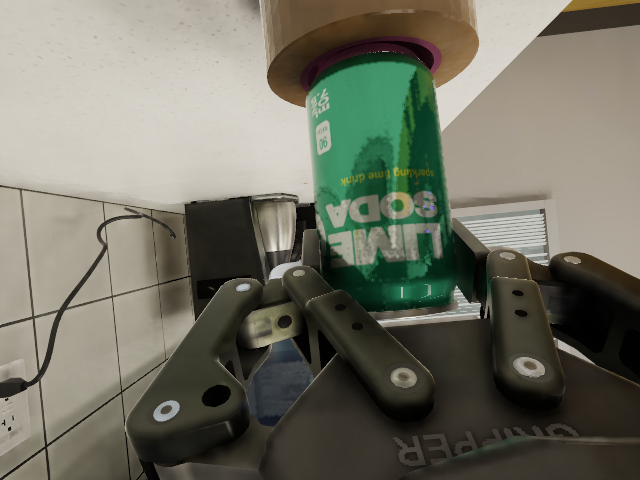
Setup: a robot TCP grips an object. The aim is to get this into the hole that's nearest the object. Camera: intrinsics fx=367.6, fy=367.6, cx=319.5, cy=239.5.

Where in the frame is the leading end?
(366, 75)
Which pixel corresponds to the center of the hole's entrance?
(369, 74)
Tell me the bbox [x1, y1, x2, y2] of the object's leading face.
[314, 41, 419, 100]
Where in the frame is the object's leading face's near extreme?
(363, 43)
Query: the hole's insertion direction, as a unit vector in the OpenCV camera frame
[-0.10, -1.00, 0.00]
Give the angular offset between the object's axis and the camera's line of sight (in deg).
61°
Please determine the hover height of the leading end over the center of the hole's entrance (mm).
2.3 mm
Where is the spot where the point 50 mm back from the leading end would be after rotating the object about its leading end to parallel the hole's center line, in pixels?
(377, 184)
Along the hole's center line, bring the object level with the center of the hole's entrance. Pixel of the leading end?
(365, 70)
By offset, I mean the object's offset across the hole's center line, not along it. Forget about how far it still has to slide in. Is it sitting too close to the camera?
Yes
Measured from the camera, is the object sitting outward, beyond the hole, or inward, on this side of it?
Inward
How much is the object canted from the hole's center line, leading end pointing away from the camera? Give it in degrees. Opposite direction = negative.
6
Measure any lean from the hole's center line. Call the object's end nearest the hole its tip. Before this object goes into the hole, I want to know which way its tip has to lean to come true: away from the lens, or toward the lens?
Toward the lens
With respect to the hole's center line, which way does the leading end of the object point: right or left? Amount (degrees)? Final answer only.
0°
